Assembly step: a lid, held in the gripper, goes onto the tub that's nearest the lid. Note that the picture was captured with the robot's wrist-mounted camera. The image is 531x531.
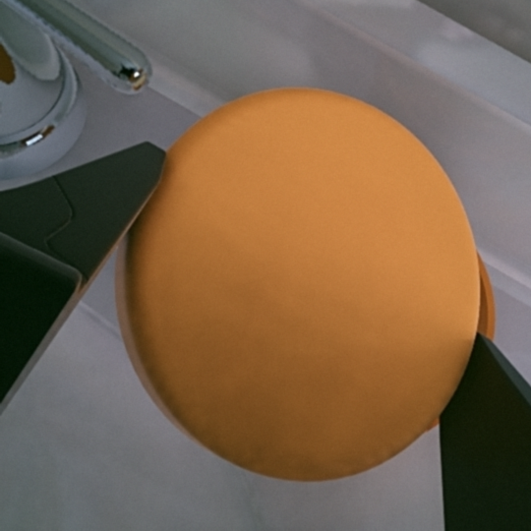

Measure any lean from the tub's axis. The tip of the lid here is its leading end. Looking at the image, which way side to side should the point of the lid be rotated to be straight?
Right

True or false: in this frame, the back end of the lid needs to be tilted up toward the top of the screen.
True

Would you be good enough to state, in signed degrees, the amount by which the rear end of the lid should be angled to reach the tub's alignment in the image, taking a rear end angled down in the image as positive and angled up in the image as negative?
-12°

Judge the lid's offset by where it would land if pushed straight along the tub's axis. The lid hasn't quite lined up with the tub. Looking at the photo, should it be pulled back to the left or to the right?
It should be pulled back to the right.

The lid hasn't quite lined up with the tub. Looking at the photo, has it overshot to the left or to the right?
It has overshot to the left.

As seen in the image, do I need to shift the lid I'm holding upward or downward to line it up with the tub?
upward

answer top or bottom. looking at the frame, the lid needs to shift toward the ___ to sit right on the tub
top
